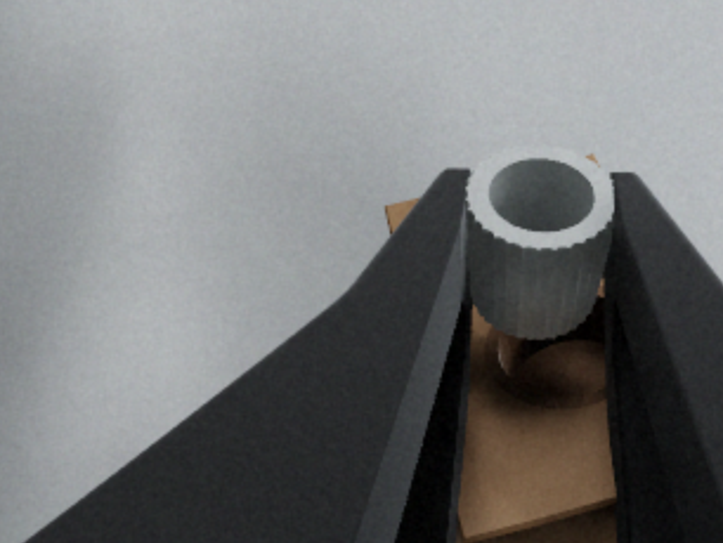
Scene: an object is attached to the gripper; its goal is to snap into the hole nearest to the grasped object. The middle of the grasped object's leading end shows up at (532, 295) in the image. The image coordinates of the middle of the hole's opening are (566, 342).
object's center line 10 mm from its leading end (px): (538, 234)
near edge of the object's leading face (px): (539, 344)
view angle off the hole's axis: 40°
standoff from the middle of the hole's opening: 8.5 mm
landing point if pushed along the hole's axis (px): (541, 342)
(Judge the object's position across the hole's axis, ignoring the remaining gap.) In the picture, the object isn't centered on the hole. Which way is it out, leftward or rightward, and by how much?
Leftward, 3.0 mm
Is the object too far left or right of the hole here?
left
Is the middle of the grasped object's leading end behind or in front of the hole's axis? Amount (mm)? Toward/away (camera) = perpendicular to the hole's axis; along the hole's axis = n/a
0.8 mm behind
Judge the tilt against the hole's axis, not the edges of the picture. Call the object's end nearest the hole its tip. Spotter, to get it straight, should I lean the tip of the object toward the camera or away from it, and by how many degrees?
Toward the camera, 3°
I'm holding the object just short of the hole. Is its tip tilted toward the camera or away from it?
Away from the camera.
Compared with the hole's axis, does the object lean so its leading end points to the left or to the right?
left
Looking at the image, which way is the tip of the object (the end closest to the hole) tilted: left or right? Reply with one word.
left
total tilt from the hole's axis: 10°
